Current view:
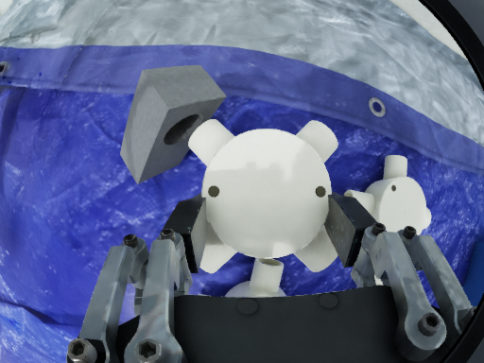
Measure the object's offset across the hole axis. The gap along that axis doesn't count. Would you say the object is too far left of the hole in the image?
No

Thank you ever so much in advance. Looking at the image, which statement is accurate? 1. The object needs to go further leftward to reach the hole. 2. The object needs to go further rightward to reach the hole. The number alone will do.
1

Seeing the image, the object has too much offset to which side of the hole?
The right

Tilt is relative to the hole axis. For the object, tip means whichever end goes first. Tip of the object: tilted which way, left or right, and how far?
8.4° to the left

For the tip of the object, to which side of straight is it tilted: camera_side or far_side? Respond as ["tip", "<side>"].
["tip", "far_side"]

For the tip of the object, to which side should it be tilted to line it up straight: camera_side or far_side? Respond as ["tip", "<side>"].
["tip", "camera_side"]
